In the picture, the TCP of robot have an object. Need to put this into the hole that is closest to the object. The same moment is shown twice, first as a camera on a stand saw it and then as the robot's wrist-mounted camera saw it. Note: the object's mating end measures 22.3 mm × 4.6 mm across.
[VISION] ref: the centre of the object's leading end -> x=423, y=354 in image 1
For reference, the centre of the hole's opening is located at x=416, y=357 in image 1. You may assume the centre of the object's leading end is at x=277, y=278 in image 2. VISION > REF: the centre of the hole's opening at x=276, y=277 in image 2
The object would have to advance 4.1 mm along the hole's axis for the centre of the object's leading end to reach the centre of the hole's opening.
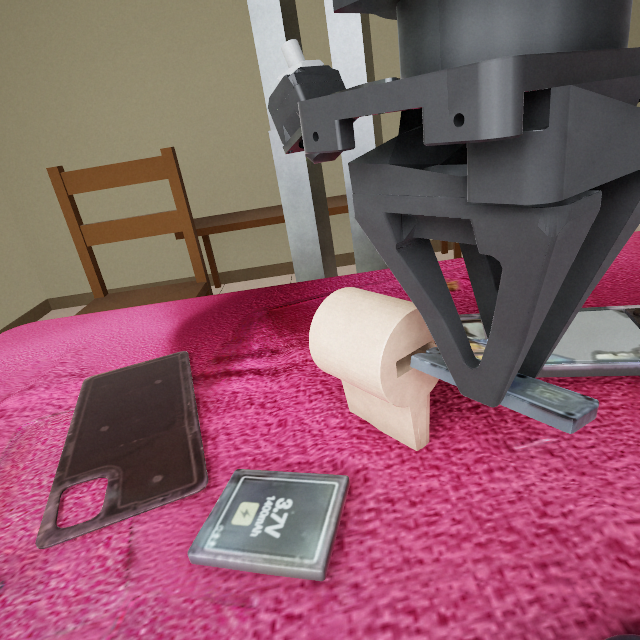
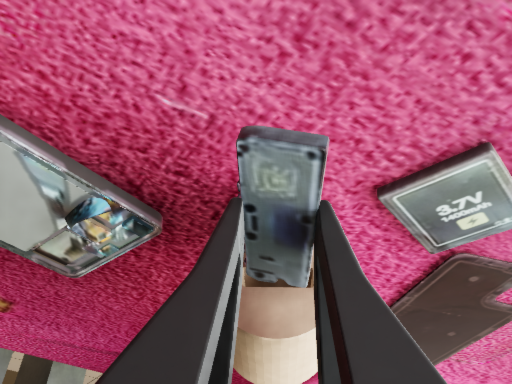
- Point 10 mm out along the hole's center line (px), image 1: x=435, y=364
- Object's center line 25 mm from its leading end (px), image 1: x=475, y=374
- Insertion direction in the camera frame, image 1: [-0.62, -0.22, 0.75]
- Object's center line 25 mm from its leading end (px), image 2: x=278, y=236
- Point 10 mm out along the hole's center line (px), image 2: x=276, y=262
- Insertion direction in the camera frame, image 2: [0.03, 0.64, 0.77]
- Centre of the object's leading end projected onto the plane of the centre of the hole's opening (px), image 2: x=277, y=284
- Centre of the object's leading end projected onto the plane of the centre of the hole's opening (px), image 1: x=415, y=351
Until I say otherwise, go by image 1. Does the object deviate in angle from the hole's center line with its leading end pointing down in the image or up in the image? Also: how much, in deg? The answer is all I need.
1° up
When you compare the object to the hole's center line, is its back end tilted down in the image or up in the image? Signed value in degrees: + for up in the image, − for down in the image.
-1
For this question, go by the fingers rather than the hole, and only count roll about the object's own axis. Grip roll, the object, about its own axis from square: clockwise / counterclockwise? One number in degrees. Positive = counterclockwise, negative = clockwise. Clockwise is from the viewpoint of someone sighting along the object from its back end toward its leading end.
-11
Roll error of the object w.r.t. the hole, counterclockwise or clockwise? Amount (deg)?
13° clockwise
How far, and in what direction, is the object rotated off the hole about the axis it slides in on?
13 degrees clockwise
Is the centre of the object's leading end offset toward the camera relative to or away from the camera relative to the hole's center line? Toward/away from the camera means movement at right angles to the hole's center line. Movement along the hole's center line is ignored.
Toward
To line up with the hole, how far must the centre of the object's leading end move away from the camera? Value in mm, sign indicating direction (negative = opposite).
2.1
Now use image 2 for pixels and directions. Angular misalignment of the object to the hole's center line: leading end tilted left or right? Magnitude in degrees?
0°
